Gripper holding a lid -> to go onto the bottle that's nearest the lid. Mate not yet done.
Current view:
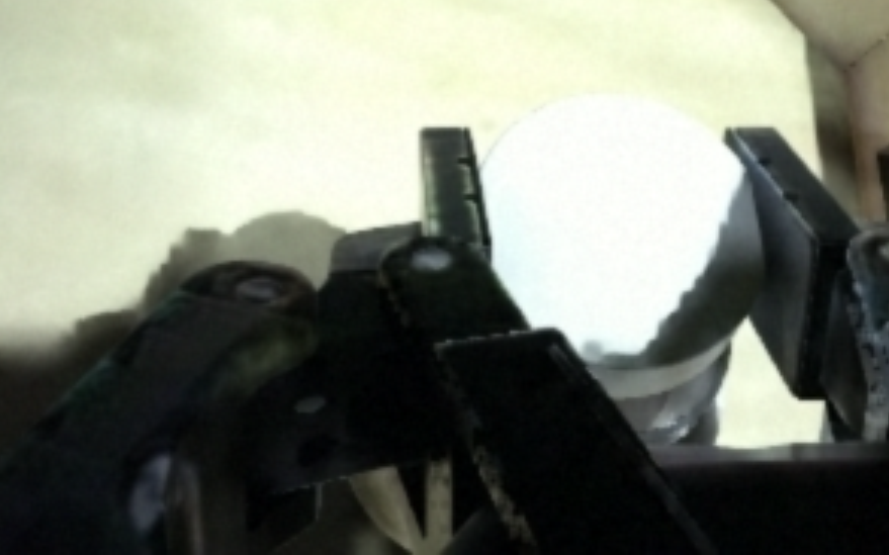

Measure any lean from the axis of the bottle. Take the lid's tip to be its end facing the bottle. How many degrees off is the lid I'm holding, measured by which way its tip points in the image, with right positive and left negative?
10°
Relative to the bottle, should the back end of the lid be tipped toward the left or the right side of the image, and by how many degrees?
Toward the right side, 10 degrees
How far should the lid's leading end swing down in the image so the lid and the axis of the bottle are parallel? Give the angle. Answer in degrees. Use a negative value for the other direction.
-5
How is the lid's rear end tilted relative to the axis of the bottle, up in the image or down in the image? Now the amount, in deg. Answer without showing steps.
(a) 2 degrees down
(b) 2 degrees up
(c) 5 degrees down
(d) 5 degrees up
d
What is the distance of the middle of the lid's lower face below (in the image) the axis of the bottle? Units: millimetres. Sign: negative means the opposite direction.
-7
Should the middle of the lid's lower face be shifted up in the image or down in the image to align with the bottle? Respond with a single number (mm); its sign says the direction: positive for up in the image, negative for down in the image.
-7
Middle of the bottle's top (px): (620, 318)
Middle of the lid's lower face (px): (605, 254)
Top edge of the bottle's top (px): (611, 203)
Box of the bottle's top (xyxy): [503, 203, 734, 445]
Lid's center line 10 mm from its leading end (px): (617, 225)
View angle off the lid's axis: 24 degrees
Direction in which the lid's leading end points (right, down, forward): [-0.02, 0.52, 0.86]
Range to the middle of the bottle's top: 17.5 cm
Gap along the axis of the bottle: 8 mm
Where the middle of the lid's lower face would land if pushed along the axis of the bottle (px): (585, 271)
